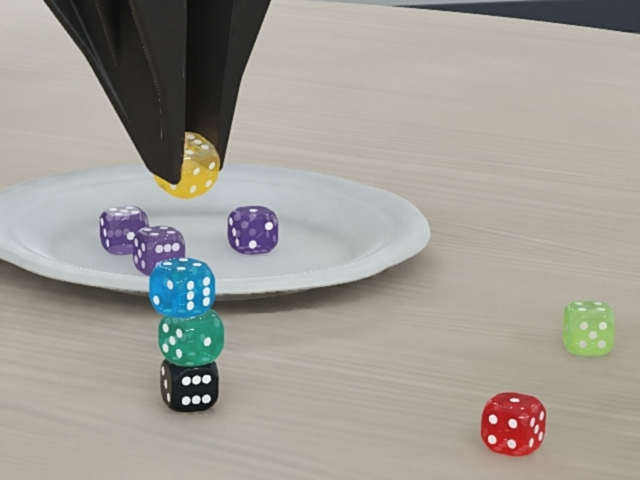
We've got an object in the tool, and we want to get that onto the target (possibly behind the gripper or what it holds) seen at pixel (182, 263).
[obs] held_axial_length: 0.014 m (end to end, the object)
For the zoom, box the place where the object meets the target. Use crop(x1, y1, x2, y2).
crop(110, 120, 300, 310)
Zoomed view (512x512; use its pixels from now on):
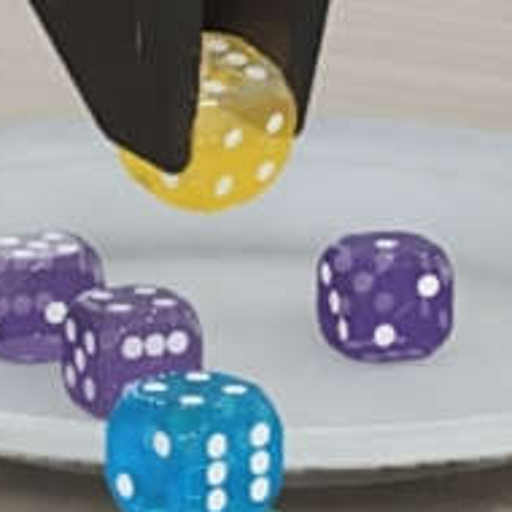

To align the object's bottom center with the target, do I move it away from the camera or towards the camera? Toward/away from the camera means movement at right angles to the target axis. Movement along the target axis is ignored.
Towards

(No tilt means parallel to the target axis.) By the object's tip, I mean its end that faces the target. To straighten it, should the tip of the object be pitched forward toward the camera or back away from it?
The tip should be pitched forward toward the camera.

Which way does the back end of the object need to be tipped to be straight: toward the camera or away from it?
The back end needs to be tipped away from the camera.

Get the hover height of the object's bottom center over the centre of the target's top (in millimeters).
19.8

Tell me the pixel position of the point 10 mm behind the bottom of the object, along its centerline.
(209, 98)

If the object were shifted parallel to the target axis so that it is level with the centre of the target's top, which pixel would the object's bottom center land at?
(192, 358)

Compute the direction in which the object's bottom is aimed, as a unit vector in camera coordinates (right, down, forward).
[-0.19, 0.82, 0.54]

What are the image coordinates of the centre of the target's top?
(195, 388)

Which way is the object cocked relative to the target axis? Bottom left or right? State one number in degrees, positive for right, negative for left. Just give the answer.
-8

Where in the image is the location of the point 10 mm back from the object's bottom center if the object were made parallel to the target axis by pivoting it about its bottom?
(195, 86)

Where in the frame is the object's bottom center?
(194, 178)
